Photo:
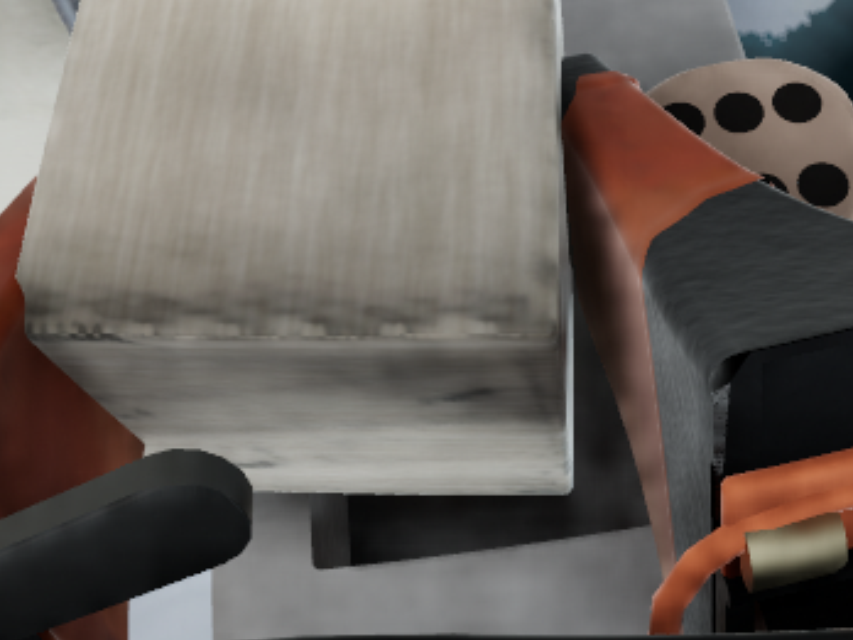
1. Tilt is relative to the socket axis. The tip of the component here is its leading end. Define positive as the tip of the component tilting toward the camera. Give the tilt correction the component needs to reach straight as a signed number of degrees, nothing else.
4.5
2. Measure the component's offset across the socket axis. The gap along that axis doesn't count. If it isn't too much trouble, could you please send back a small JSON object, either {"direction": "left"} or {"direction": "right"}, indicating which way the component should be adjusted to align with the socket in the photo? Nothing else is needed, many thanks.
{"direction": "right"}
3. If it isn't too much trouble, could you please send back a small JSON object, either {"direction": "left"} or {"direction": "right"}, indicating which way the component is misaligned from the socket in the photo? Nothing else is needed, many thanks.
{"direction": "left"}
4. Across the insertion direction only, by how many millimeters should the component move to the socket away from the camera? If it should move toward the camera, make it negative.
-8.2 mm
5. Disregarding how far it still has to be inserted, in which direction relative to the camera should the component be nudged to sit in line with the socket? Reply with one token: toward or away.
toward
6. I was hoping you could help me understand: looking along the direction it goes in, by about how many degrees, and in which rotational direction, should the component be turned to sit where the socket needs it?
8.3° counterclockwise
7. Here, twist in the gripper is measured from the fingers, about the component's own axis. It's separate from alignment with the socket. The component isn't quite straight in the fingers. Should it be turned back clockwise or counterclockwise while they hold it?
It should be turned back counterclockwise, 10.9 degrees.
